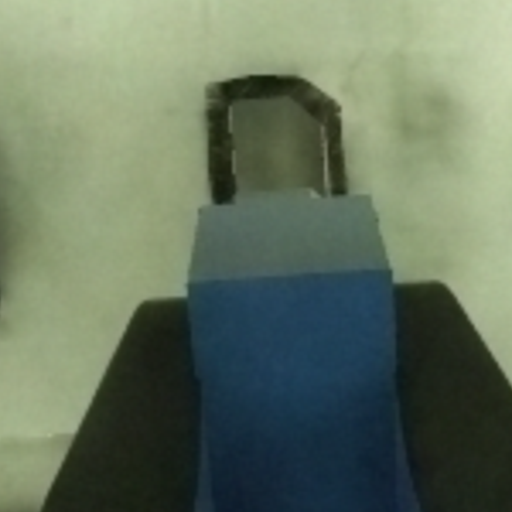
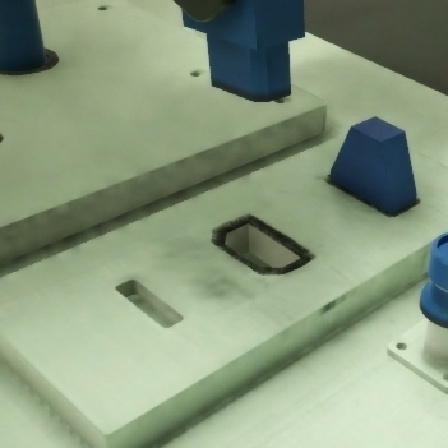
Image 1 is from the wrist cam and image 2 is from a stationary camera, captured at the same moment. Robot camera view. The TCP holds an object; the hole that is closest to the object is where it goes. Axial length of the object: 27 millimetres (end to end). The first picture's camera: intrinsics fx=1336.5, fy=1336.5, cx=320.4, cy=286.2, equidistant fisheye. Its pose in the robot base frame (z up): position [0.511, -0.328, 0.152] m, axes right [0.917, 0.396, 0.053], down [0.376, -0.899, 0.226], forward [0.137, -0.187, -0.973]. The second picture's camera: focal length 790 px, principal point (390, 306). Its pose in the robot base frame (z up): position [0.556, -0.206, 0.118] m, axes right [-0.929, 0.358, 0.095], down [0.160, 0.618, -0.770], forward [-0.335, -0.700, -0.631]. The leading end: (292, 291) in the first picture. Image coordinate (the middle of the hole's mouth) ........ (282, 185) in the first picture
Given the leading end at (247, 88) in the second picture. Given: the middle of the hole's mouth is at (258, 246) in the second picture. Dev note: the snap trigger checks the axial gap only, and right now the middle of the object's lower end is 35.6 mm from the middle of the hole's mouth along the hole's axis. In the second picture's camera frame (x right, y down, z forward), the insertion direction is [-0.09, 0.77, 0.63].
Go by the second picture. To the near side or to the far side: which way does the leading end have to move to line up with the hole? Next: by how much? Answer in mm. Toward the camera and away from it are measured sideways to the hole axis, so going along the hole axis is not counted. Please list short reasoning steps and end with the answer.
Leading end at (247, 88), hole at (258, 246)
Gap along the axis ≈ 35.6 mm
Pushed straight in, it lands at (250, 240)
Its miss has a component of 6.2 px to the far side
Scale that way ≈ 2.61 px/mm
Offset = 6.2 / 2.61 = 2.4 mm
Final answer: 2.4 mm to the near side
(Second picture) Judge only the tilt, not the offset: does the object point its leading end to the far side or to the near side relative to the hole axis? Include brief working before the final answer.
If it were straight, the object would be seen about 65° from end-on
It's seen about 71° from end-on
Its tail end leans 71 - 65 = 6° to the far side, so its leading end points to the near side
Final answer: near side
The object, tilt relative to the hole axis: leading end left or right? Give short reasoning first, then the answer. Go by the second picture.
Leading end at (247, 88)
10 mm back along its center line: (243, 36)
If it were straight, that would be at (246, 38)
The difference has a component of 2.9 px left
At about 5.47 px/mm, that's 2.9 / 5.47 = 0.5 mm
Its tail end leans asin(0.5 / 10) = 3° that way, so its leading end points right
Final answer: right
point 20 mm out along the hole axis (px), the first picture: (287, 219)
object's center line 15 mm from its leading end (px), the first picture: (297, 366)
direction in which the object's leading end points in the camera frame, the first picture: [-0.04, -0.33, 0.94]
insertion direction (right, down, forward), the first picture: [-0.05, -0.23, 0.97]
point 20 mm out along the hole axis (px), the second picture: (257, 166)
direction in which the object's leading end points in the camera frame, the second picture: [-0.03, 0.83, 0.56]
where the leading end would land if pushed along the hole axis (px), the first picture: (281, 212)
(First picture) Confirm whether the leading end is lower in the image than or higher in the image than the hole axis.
lower
